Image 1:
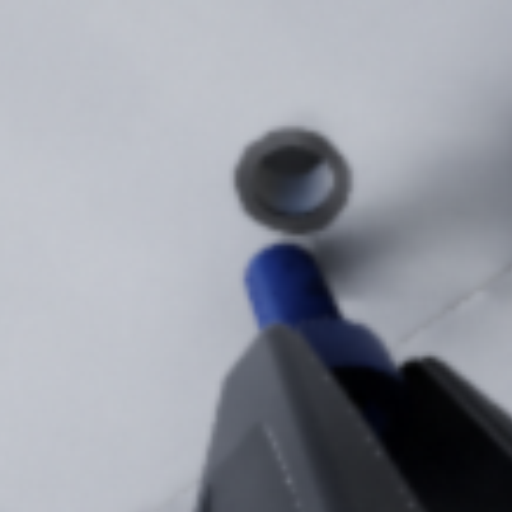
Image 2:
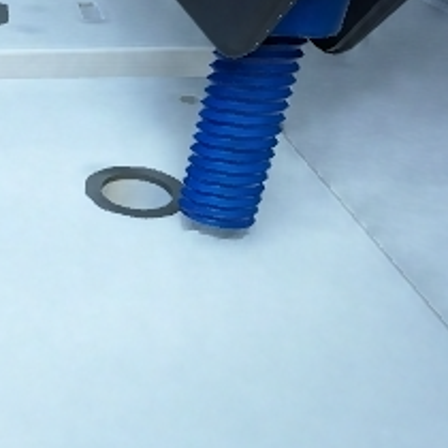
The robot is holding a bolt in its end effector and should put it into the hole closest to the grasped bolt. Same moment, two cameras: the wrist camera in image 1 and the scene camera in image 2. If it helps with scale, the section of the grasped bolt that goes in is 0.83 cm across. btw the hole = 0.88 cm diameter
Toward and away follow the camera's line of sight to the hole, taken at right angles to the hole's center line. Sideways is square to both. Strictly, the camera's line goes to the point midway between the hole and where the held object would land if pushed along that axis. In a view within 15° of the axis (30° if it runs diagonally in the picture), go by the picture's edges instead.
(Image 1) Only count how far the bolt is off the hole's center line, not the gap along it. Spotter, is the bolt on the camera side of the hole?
No
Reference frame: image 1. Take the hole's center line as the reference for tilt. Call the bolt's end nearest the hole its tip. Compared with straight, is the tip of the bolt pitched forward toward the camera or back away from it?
The tip is pitched back away from the camera.
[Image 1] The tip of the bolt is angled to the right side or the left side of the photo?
It is angled to the left side.
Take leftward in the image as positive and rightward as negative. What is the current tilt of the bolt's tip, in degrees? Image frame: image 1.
12°
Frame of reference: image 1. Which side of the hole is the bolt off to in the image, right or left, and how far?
Left, 1 mm
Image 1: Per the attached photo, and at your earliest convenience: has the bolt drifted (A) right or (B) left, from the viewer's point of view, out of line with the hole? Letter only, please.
B
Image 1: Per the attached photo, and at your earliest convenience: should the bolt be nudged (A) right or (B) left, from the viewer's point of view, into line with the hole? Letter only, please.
A
